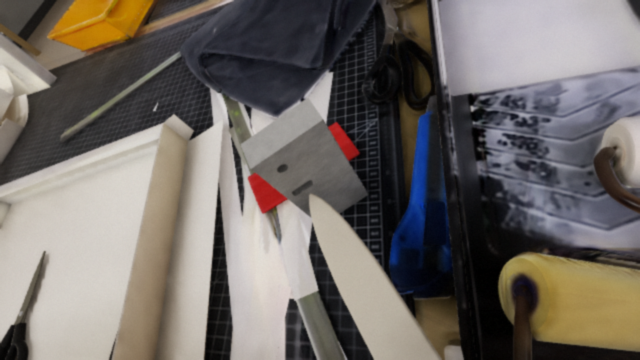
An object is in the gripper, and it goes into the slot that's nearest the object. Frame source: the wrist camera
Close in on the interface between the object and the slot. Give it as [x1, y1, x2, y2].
[270, 160, 370, 260]
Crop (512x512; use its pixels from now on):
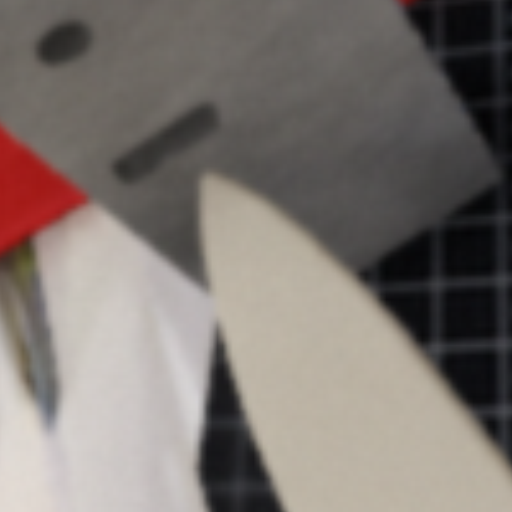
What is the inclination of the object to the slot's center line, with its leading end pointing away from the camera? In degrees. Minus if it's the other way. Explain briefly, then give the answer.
Leading end at (209, 175)
30 mm back along its center line: (314, 357)
If it were straight, that would be at (314, 370)
The difference has a component of 9.8 px towards the camera
At about 3.68 px/mm, that's 9.8 / 3.68 = 2.7 mm
Its tail end leans asin(2.7 / 30) = 5° that way, so its leading end points away from the camera
Answer: 5
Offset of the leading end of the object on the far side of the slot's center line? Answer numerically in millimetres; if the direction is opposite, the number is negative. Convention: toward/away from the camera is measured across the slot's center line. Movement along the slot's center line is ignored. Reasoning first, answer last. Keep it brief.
Leading end at (209, 175), slot at (168, 143)
Gap along the axis ≈ 4.1 mm
Pushed straight in, it lands at (197, 151)
Its miss has a component of 20.2 px away from the camera
Scale that way ≈ 4.42 px/mm
Offset = 20.2 / 4.42 = 4.6 mm
Answer: 4.6
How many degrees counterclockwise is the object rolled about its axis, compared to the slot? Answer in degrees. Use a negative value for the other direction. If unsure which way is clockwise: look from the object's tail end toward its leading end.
2
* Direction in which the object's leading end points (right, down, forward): [-0.41, -0.66, 0.63]
